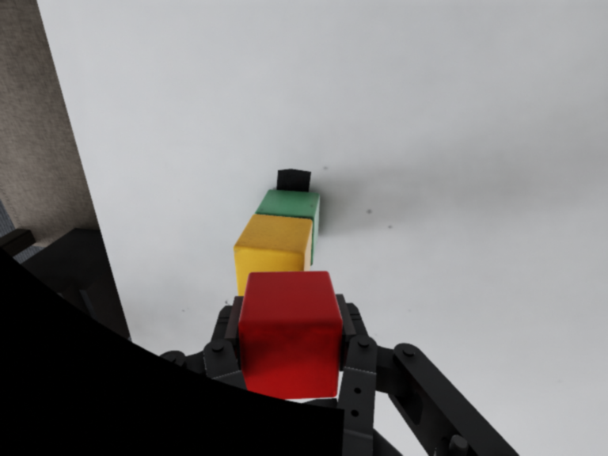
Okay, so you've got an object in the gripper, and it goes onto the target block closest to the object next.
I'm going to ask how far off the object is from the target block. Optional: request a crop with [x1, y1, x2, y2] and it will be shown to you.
[230, 190, 420, 380]
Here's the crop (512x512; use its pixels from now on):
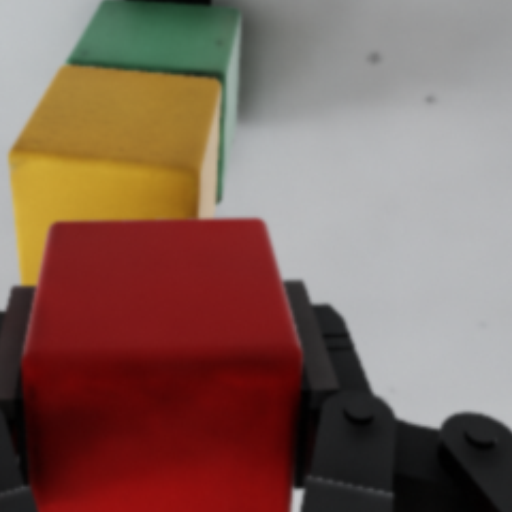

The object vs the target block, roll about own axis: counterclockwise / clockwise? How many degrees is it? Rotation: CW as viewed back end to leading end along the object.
1° counterclockwise

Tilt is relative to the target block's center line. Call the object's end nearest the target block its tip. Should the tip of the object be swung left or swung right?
It should be swung right.

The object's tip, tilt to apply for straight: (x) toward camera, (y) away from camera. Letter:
x

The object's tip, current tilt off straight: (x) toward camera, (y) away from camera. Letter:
y

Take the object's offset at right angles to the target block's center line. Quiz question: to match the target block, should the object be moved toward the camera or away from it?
Away from it

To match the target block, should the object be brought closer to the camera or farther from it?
Farther

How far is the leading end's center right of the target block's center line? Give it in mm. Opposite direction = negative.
+17.2
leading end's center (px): (158, 308)
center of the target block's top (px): (103, 240)
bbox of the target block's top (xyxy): [5, 153, 198, 319]
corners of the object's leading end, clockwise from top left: (49, 217), (265, 214), (256, 390), (58, 396)
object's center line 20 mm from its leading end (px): (160, 366)
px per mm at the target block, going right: 4.0

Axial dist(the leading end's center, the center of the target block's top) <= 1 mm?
no
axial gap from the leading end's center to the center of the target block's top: 22.7 mm
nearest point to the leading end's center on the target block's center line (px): (80, 303)
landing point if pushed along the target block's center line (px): (174, 243)
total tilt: 15°
